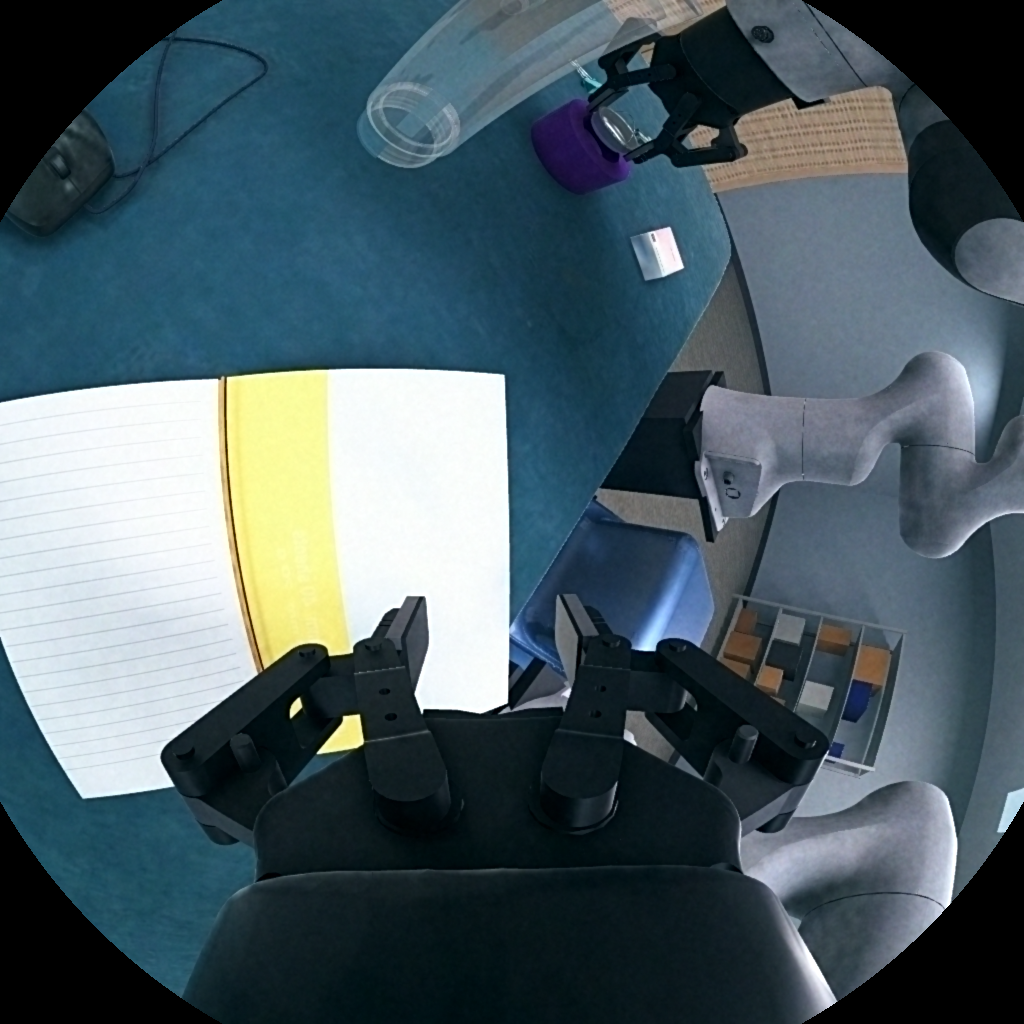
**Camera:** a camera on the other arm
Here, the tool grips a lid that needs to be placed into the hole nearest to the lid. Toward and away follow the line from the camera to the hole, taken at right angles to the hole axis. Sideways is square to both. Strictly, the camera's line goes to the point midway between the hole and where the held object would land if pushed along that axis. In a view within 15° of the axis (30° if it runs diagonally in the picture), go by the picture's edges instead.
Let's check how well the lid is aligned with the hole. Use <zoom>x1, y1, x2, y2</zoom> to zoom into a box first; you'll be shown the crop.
<zoom>560, 90, 660, 190</zoom>
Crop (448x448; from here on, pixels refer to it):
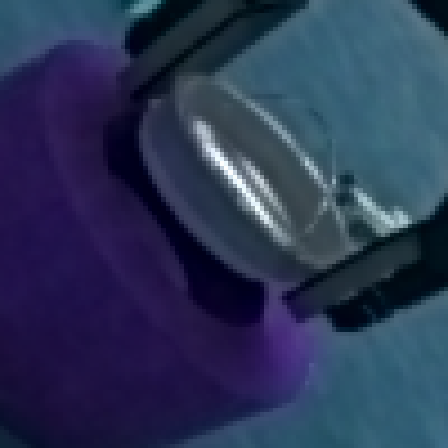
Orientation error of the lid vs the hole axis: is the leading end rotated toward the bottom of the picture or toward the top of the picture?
down
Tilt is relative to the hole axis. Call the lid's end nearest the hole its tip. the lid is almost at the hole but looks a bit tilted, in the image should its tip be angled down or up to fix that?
its tip should be angled up.
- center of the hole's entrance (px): (189,216)
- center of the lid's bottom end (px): (209,203)
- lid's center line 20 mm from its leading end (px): (287,157)
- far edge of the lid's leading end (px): (242,189)
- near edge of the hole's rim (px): (140,238)
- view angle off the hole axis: 67°
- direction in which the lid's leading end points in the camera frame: [-0.62, -0.04, 0.79]
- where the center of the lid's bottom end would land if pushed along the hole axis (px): (188,212)
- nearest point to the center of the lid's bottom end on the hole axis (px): (210,207)
